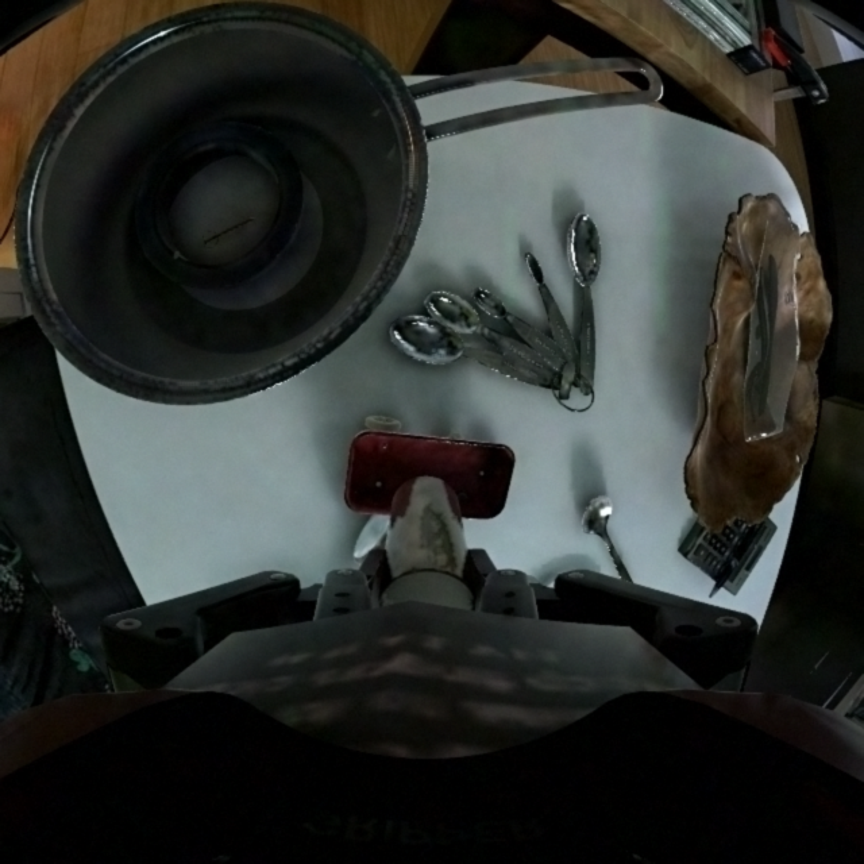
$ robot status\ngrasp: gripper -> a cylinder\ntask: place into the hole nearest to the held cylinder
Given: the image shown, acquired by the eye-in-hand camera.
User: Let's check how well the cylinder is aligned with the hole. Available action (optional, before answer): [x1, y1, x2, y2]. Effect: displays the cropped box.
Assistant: [270, 330, 610, 670]
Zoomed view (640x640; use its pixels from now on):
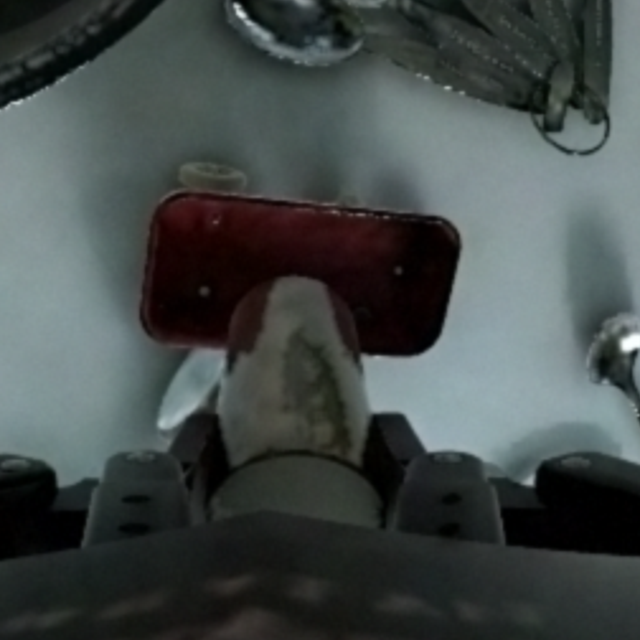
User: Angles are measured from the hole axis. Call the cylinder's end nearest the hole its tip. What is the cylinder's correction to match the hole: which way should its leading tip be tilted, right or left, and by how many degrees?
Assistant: Left, 14 degrees
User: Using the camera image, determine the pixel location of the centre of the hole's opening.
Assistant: (308, 282)
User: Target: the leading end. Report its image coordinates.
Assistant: (292, 334)
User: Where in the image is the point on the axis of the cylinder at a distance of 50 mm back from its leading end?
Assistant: (294, 436)
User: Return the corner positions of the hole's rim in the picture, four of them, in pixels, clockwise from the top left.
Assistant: (161, 195), (462, 225), (432, 353), (143, 340)
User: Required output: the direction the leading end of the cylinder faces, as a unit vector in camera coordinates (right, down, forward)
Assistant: [-0.02, -0.26, 0.97]
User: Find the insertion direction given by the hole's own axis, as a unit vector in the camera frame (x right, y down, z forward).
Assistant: [-0.26, -0.25, 0.93]
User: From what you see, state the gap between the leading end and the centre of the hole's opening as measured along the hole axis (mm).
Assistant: 34 mm
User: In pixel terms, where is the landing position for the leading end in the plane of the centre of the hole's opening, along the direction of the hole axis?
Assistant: (263, 287)
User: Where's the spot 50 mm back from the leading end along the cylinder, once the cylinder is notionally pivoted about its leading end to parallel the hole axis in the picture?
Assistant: (353, 433)
